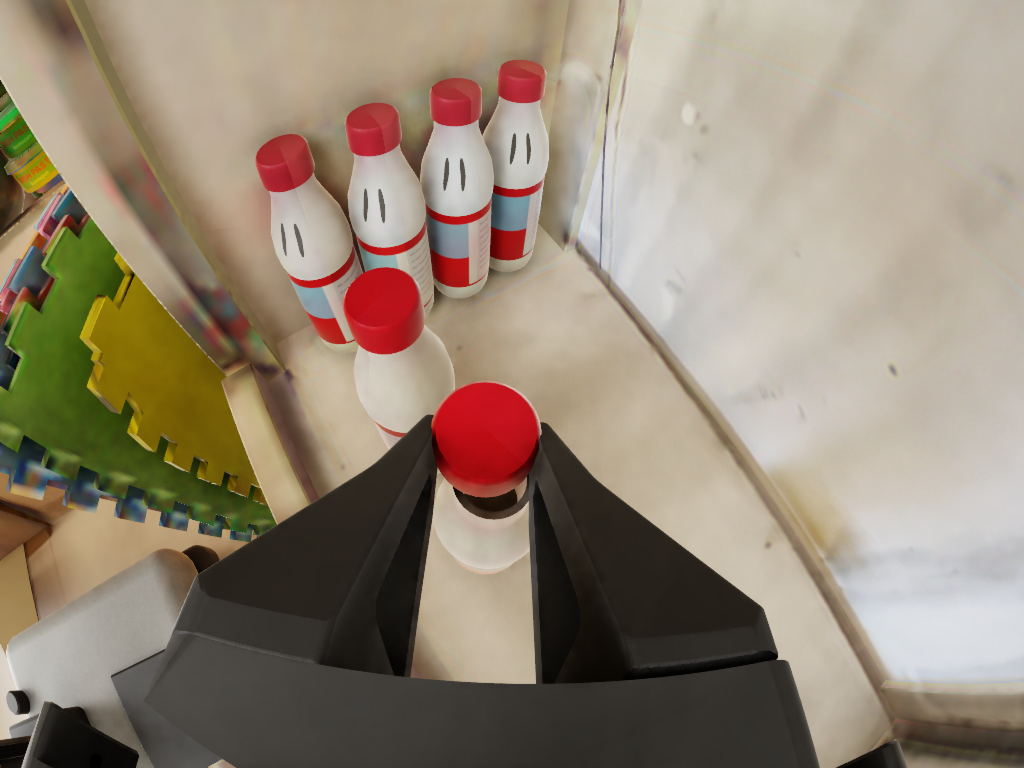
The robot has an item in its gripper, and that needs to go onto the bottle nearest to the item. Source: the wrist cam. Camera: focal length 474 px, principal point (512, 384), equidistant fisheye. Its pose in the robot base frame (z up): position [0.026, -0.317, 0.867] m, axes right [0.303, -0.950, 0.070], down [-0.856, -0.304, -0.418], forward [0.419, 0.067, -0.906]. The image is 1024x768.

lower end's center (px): (484, 447)
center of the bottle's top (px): (493, 478)
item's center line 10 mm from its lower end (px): (485, 435)
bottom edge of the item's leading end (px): (483, 497)
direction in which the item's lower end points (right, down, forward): [-0.08, 0.40, 0.91]
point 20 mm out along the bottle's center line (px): (496, 457)
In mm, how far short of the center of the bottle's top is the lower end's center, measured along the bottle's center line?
Can't tell exactly from nearly end-on: about 0 to 12 mm. A look from the side would help.
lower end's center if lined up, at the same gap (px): (494, 472)
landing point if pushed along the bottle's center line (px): (484, 454)
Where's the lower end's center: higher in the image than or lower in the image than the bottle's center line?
higher
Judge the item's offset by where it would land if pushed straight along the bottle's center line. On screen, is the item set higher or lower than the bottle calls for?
higher
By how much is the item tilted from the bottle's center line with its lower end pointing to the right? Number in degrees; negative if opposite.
-0.4
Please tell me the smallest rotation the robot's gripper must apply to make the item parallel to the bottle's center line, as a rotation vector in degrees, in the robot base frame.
[-1, 1, 0]
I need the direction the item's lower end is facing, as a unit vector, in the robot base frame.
[0.02, 0.01, -1.00]
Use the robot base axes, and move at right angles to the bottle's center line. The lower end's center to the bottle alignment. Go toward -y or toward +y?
-y
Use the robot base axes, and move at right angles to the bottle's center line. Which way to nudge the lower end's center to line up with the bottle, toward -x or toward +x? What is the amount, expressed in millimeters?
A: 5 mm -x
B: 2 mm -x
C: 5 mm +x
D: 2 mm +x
A
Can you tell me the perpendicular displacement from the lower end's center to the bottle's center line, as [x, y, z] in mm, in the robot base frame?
[-5.3, -4.2, 0.0]
